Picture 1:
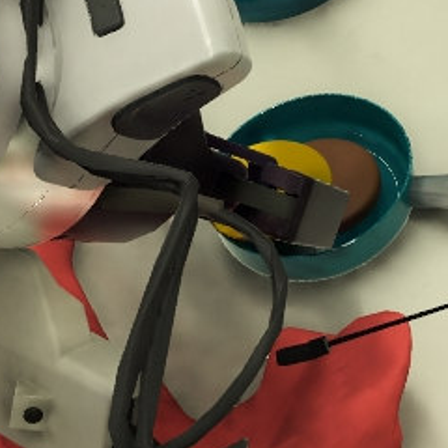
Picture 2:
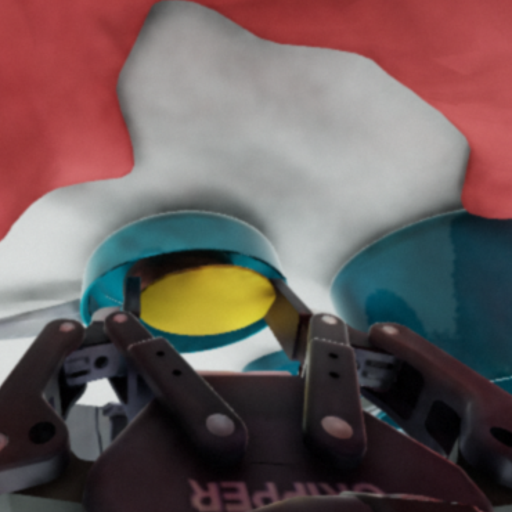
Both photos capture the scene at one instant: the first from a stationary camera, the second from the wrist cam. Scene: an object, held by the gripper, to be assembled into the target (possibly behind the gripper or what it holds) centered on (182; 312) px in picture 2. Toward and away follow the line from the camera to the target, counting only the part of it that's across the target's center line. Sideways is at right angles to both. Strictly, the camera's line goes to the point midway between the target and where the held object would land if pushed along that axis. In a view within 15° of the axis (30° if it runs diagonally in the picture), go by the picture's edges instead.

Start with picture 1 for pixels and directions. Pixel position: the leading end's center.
[268, 191]
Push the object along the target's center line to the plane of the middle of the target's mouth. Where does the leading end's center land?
[272, 200]
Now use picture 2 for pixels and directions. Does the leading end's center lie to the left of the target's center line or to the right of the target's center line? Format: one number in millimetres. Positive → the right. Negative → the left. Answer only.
11
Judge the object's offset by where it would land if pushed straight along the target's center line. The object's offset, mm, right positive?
11 mm
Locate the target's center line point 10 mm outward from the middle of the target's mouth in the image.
[184, 329]
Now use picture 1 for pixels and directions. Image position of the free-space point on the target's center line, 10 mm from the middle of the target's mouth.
[303, 158]
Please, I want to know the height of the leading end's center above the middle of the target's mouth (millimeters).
8
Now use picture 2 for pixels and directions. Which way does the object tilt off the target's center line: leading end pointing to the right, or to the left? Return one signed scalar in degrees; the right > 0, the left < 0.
2.4
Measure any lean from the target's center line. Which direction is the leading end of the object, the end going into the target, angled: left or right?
right
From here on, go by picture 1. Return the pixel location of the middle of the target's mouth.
[307, 170]
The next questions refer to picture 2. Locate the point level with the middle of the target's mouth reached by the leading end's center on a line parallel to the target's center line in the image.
[201, 289]
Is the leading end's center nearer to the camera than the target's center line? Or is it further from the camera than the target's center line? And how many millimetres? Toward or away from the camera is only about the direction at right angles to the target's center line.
22 mm nearer
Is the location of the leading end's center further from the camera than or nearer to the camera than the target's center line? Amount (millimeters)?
22 mm nearer
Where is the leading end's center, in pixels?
[203, 302]
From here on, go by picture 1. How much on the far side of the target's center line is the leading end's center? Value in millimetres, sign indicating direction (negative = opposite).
-11
